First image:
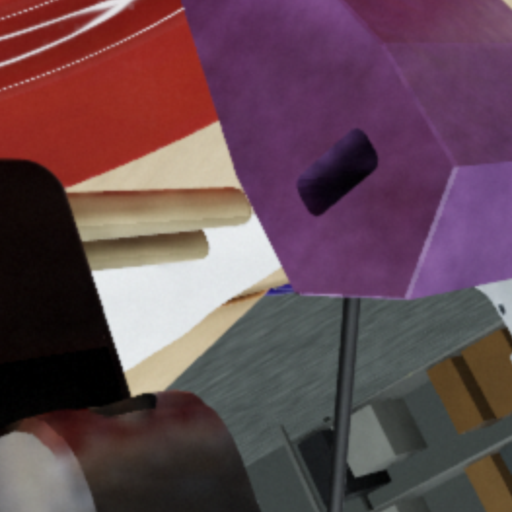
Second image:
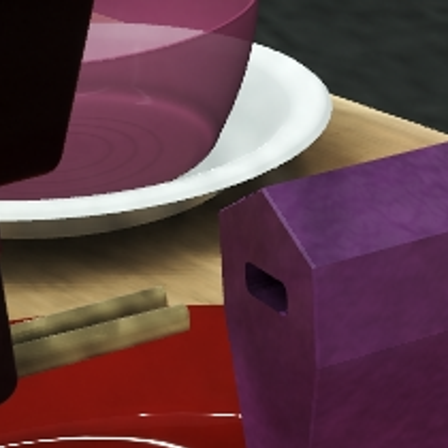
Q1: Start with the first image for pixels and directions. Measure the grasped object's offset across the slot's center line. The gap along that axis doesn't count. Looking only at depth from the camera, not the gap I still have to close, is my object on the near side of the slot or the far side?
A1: It's on the far side.
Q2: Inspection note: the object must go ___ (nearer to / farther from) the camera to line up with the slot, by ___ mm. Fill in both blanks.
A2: Nearer to, 2 mm
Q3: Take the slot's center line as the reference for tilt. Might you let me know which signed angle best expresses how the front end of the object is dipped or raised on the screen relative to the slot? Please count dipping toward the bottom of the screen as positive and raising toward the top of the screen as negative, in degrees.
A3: +2°
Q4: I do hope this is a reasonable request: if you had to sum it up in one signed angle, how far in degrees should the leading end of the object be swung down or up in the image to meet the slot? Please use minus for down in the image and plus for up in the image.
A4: +2°
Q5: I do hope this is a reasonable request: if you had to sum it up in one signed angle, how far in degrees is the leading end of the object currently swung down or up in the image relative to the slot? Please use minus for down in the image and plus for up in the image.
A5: -2°
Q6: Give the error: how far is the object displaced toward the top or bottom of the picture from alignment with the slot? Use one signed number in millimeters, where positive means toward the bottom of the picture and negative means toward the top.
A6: +4 mm
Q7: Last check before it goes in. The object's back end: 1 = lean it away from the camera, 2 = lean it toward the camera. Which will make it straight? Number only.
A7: 1
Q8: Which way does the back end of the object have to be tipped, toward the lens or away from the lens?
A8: Away from the lens
